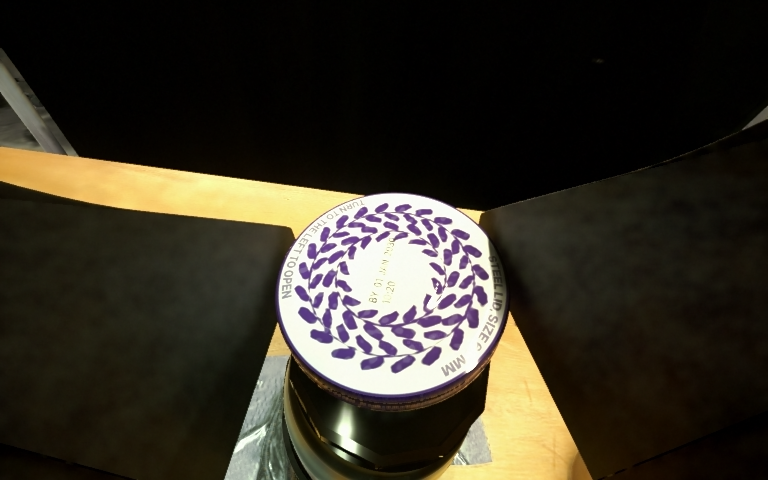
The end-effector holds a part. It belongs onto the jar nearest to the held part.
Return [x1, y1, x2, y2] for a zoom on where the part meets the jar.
[130, 60, 550, 480]
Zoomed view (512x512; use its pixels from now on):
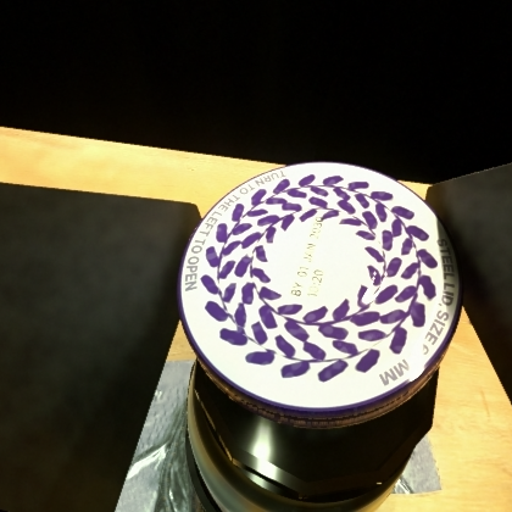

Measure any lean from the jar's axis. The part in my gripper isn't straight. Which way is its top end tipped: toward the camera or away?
Toward the camera.

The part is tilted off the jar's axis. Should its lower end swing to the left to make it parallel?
Yes

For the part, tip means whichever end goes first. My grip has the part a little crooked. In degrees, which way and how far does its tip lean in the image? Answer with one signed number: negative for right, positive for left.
-9°

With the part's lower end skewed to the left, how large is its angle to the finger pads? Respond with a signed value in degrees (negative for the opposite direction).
0

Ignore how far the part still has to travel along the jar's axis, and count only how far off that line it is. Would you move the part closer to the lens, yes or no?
Yes

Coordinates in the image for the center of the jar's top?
[320, 340]

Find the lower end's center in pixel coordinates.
[318, 275]

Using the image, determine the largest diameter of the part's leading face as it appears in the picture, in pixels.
272 px

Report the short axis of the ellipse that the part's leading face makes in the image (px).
247 px

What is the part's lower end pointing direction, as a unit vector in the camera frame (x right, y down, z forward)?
[0.06, 0.61, 0.79]

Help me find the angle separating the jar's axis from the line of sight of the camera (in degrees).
25 deg

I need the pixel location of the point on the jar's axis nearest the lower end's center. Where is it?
[327, 323]

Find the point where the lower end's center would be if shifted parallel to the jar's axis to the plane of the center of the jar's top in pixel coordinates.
[313, 294]

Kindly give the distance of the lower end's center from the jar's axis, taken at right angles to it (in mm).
13 mm
